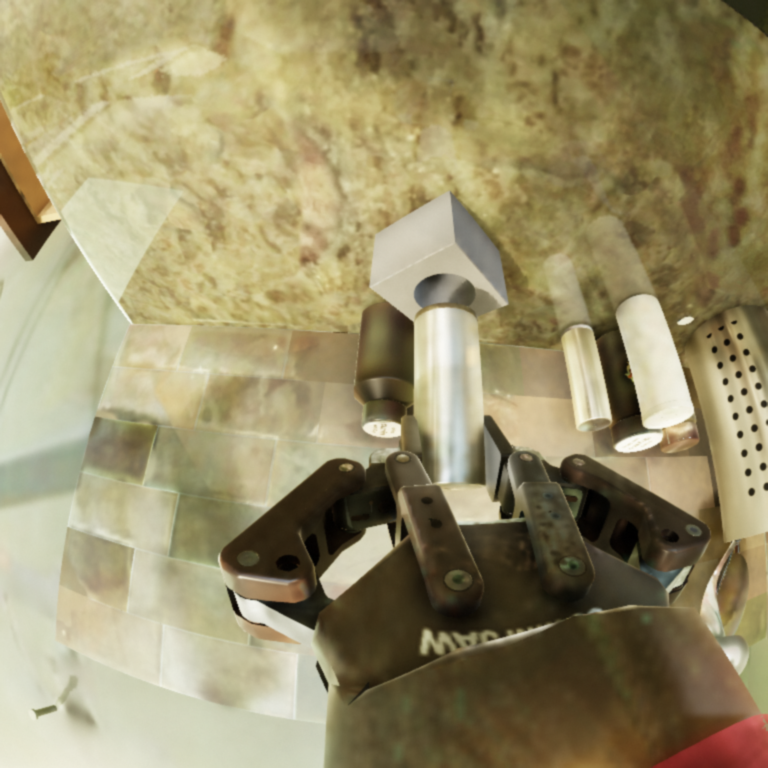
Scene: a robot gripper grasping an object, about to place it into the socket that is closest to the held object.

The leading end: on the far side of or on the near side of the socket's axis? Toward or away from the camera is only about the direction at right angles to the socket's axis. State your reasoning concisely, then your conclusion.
Leading end at (445, 319), socket at (444, 294)
Gap along the axis ≈ 20.5 mm
Pushed straight in, it lands at (444, 288)
Its miss has a component of 6.9 px to the near side
Scale that way ≈ 1.26 px/mm
Offset = 6.9 / 1.26 = 5.5 mm
Answer: Near side
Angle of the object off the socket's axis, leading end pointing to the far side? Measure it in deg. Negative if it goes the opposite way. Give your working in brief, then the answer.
If it were straight, the object would be seen about 53° from end-on
It's seen about 59° from end-on
Its rear end leans 59 - 53 = 6° to the far side, so its leading end points to the near side
Answer: -6
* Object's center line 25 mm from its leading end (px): (447, 366)
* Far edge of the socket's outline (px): (445, 313)
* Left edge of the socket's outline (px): (413, 296)
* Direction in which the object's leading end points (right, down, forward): [0.03, -0.93, 0.36]
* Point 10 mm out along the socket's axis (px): (445, 309)
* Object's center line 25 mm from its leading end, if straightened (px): (446, 363)
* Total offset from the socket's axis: 5.5 mm
